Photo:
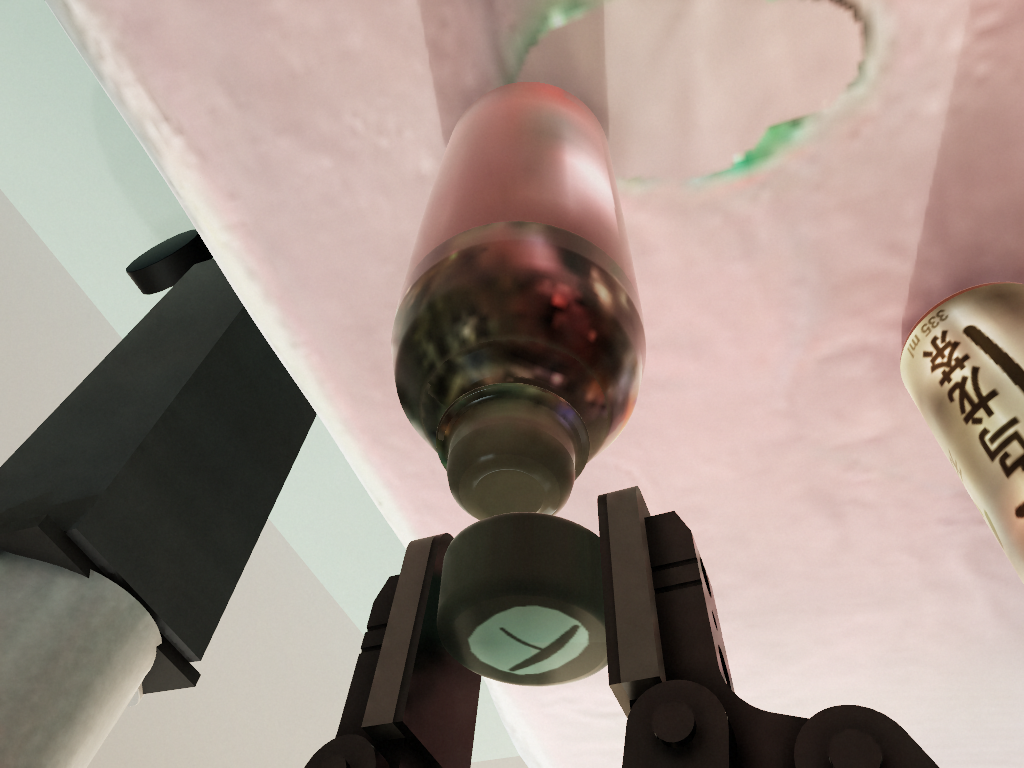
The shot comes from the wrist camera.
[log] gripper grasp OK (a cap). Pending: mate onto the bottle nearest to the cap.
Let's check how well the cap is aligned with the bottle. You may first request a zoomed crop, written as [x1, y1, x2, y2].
[350, 350, 690, 690]
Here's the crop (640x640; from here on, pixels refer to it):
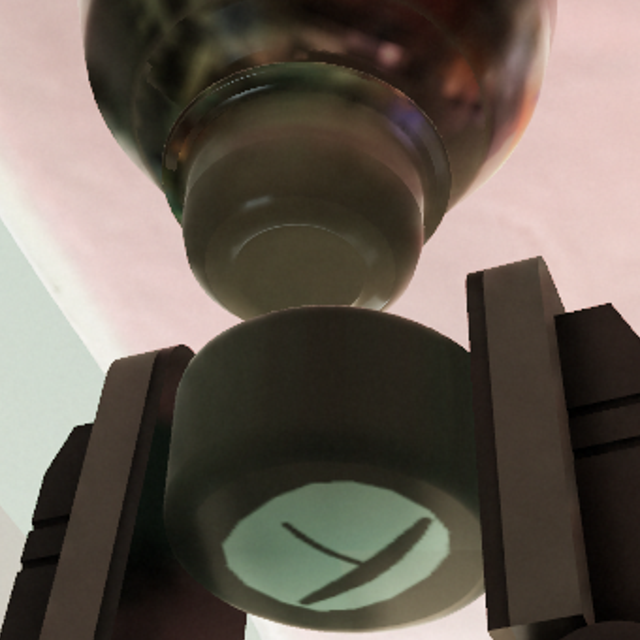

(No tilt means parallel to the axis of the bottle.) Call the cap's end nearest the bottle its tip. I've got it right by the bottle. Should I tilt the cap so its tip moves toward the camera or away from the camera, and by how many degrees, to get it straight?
Tip away from the camera, 2°

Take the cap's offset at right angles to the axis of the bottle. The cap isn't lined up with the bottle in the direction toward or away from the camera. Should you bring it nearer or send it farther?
Farther

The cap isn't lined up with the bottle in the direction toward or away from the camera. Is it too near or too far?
Too near

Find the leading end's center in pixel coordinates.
(340, 402)

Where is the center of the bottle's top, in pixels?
(298, 273)

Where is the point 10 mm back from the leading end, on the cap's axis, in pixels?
(336, 496)

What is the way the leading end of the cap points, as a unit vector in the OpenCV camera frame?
[0.06, -0.60, 0.80]

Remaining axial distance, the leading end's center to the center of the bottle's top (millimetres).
19 mm

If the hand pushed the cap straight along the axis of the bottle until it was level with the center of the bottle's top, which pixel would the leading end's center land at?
(349, 256)
